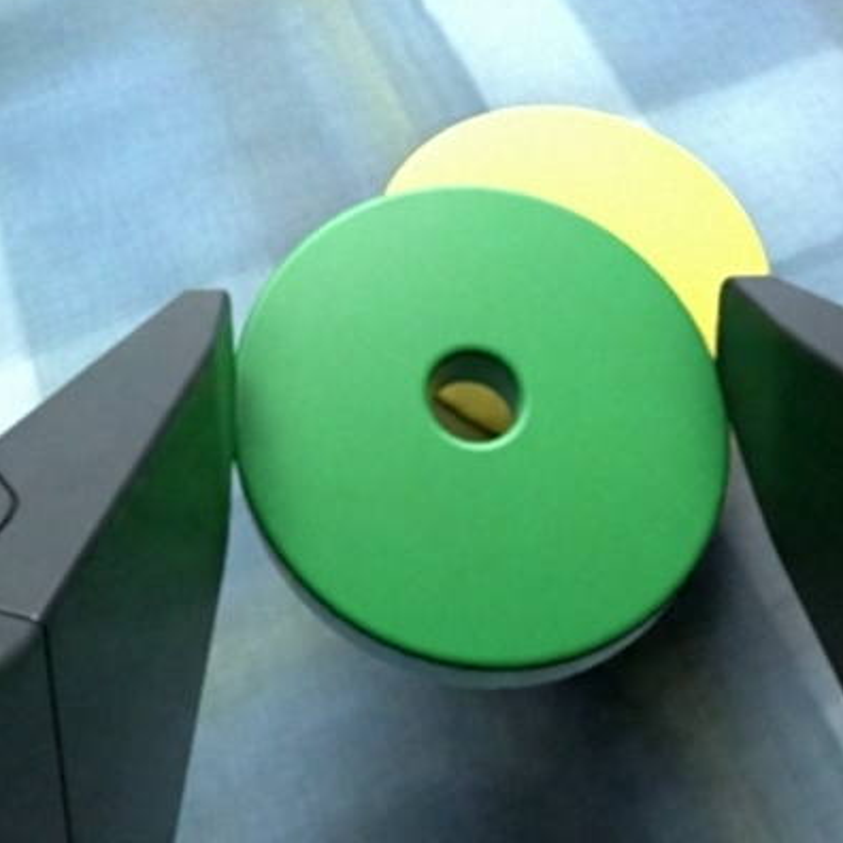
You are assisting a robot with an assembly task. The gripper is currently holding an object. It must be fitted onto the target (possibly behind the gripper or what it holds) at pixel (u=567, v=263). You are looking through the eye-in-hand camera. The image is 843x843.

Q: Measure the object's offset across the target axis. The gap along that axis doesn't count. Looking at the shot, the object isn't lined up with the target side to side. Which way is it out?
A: Left

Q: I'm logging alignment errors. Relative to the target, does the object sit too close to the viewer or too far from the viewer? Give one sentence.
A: It sits too close to the viewer.

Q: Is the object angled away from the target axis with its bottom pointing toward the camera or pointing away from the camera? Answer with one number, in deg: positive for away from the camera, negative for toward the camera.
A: 3

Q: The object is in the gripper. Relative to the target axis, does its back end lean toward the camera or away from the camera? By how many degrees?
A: Toward, 3°
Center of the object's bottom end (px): (468, 427)
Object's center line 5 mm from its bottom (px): (472, 407)
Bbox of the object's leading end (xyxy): [235, 220, 710, 689]
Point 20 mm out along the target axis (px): (596, 158)
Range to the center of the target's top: 13.9 cm
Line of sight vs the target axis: 31°
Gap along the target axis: 8.8 mm
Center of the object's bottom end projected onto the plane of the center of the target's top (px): (461, 463)
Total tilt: 3°
